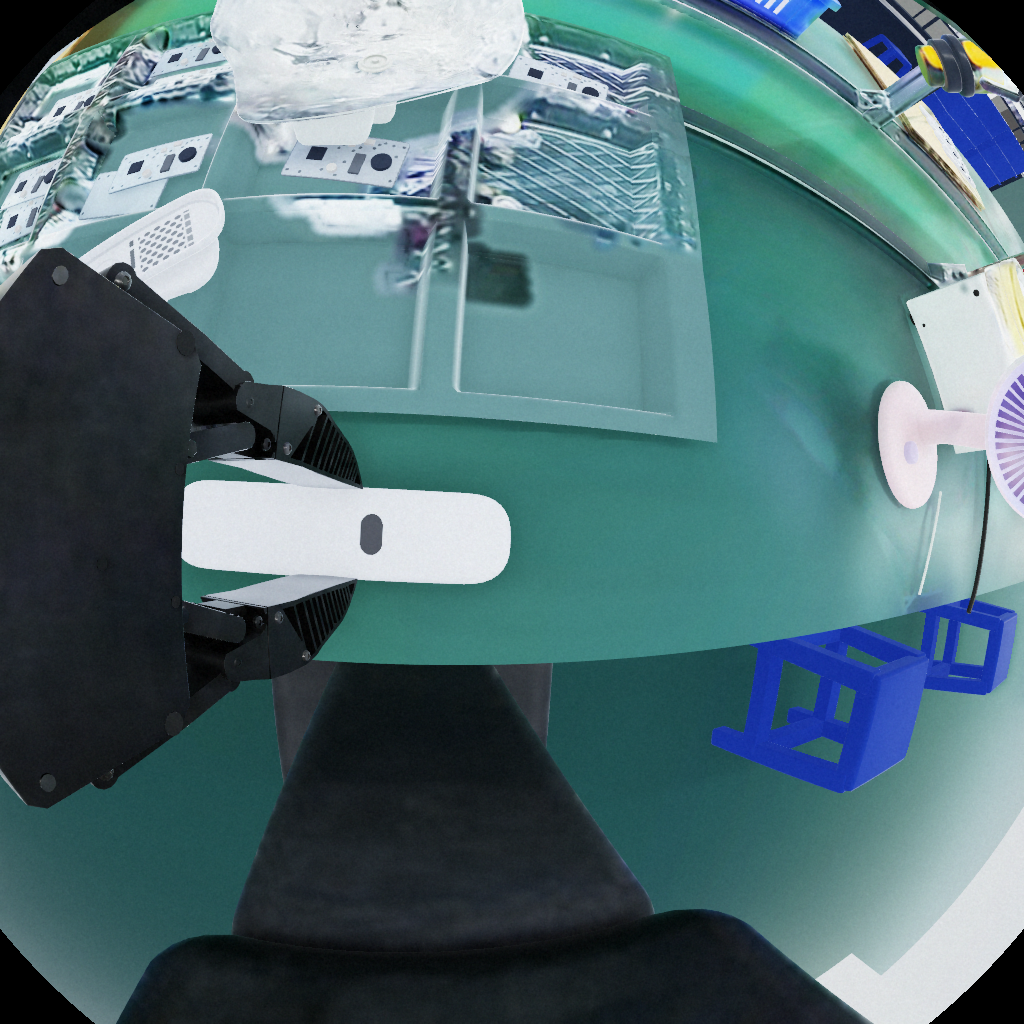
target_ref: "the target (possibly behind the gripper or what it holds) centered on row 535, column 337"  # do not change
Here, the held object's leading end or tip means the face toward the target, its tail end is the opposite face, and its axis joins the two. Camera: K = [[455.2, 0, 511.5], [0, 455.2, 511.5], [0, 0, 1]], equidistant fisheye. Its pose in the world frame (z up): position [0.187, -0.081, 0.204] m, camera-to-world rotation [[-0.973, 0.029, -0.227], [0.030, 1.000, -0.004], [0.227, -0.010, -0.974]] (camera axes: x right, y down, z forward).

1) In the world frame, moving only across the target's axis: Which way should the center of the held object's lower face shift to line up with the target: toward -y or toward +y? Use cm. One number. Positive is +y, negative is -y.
0.15
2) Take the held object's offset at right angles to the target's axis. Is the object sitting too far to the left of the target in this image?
Yes
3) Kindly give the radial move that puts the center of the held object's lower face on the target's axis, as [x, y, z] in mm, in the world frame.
[-2.4, 1.5, 0.0]
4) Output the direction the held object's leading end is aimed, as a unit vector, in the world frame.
[-0.02, 0.02, -1.00]
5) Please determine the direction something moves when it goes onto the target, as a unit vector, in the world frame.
[0.00, 0.00, -1.00]
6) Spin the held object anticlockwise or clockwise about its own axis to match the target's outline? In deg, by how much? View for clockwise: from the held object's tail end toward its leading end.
Anticlockwise, 0.3°
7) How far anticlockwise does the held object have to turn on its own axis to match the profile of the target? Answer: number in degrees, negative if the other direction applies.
0.3
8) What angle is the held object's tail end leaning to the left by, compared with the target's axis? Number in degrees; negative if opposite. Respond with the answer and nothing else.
1.1
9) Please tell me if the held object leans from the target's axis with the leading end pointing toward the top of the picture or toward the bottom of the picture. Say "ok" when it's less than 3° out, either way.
ok
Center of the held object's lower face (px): (331, 532)
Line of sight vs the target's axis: 9.1°
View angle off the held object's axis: 10.7°
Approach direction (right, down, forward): [-0.23, 0.01, 0.97]
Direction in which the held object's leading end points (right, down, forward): [-0.21, 0.03, 0.98]
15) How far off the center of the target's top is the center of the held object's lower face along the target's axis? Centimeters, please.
Hard to tell when looking along the axis: probably 0.00 to 0.90 cm. A side view would settle it.
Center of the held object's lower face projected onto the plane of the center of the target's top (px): (332, 531)
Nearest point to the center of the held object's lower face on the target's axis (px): (336, 535)
